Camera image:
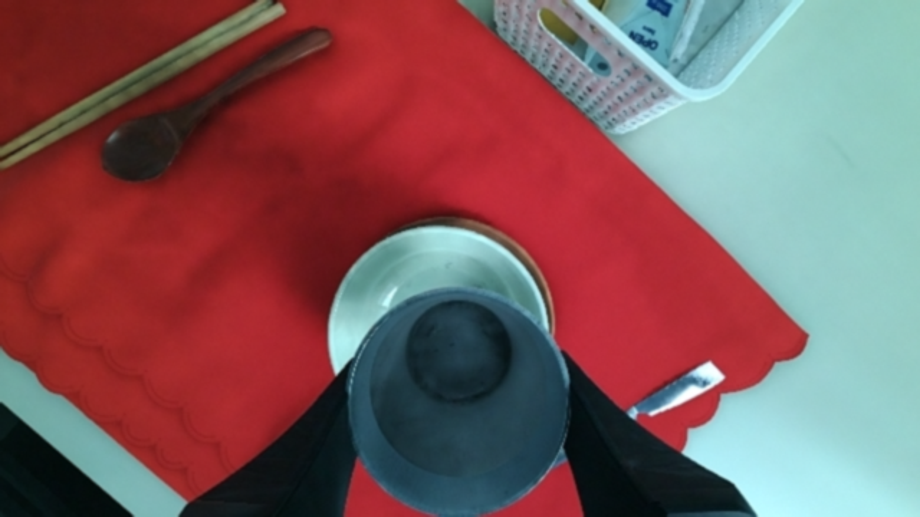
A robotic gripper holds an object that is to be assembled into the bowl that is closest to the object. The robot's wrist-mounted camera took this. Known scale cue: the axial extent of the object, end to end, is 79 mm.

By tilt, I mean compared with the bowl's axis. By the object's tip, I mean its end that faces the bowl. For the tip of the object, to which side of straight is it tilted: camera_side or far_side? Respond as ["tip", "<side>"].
["tip", "far_side"]

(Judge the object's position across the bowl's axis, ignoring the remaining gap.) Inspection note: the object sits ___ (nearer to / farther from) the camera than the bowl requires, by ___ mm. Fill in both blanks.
Farther from, 5.3 mm

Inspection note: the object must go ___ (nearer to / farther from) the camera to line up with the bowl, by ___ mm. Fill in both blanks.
Nearer to, 5.3 mm

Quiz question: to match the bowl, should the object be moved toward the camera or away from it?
Toward it

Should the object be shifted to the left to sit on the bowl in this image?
Yes

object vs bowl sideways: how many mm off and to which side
12.3 mm, right

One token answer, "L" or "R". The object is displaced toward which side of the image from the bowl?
R
